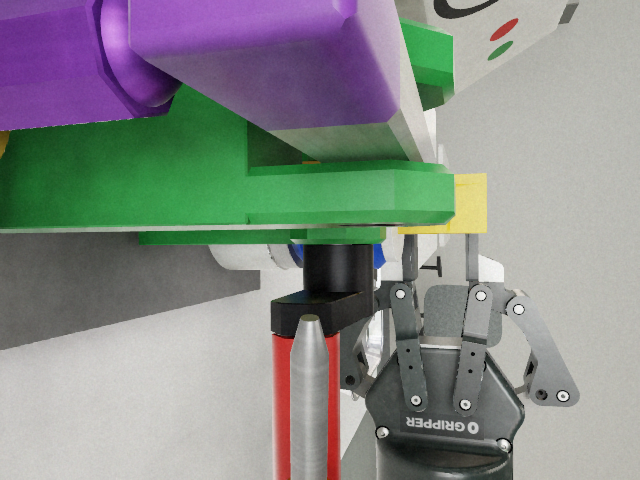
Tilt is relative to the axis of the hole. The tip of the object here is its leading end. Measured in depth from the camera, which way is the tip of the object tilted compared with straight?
Toward the camera
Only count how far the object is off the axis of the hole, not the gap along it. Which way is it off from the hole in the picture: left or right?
Left
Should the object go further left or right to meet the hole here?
right
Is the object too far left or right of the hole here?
left
